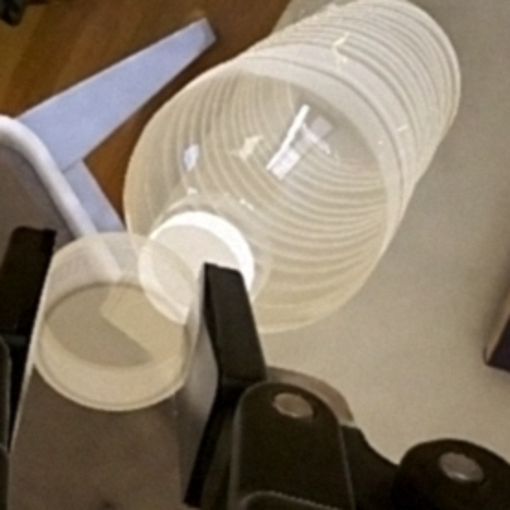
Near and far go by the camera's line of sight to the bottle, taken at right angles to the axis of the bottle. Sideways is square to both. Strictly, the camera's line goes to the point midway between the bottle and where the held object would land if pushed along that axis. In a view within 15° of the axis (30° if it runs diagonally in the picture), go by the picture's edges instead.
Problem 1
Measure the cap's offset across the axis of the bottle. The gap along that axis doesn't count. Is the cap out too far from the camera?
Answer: No
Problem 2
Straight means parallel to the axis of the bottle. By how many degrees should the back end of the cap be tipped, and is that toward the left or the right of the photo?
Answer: 21°, toward the left.
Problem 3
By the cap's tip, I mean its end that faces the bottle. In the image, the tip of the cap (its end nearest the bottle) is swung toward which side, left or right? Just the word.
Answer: left
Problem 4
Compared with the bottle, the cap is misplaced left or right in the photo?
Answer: Left
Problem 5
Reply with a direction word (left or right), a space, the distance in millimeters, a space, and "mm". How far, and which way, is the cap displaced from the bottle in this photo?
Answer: left 5.6 mm
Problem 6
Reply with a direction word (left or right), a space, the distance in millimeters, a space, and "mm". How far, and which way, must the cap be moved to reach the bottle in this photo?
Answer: right 5.6 mm
